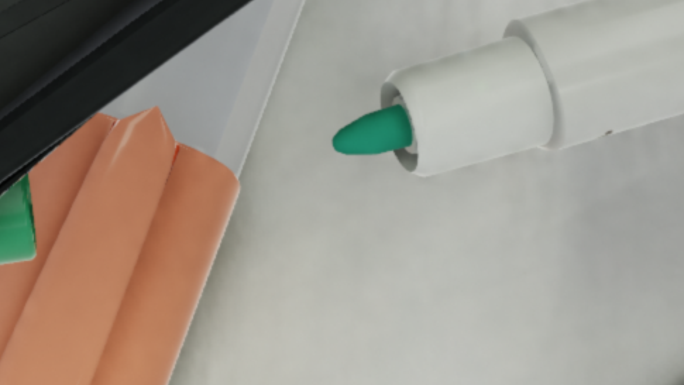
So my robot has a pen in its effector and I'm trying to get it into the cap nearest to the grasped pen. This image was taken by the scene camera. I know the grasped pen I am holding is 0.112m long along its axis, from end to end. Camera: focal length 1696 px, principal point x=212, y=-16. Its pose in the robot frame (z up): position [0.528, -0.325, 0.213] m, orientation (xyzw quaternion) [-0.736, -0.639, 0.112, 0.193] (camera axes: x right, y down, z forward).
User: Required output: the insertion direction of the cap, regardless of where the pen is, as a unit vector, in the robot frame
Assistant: [0.00, -1.00, -0.05]

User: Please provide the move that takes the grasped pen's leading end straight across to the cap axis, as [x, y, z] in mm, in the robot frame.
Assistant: [0.1, 0.0, 0.1]

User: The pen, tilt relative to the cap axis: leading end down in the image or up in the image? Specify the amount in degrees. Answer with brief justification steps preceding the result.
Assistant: Leading end at x=332, y=145
30 mm back along its center line: x=649, y=56
If it were straight, that would be at x=675, y=96
The difference has a component of 44.0 px up in the image
At about 11.56 px/mm, that's 44.0 / 11.56 = 3.8 mm
Its rear end leans asin(3.8 / 30) = 7° that way, so its leading end points down in the image
Final answer: 7° down

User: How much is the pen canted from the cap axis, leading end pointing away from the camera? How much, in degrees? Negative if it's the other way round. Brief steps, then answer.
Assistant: If it were straight, the pen would be seen about 99° from end-on
It's seen about 105° from end-on
Its rear end leans 105 - 99 = 6° farther from the camera, so its leading end points closer to the camera
Final answer: -6
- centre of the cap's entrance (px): x=28, y=189
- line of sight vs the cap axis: 88°
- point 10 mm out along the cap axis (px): x=148, y=172
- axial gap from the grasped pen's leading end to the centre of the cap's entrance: 25.7 mm
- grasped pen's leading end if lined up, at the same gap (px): x=332, y=146
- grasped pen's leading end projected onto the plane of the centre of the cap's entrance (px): x=28, y=188
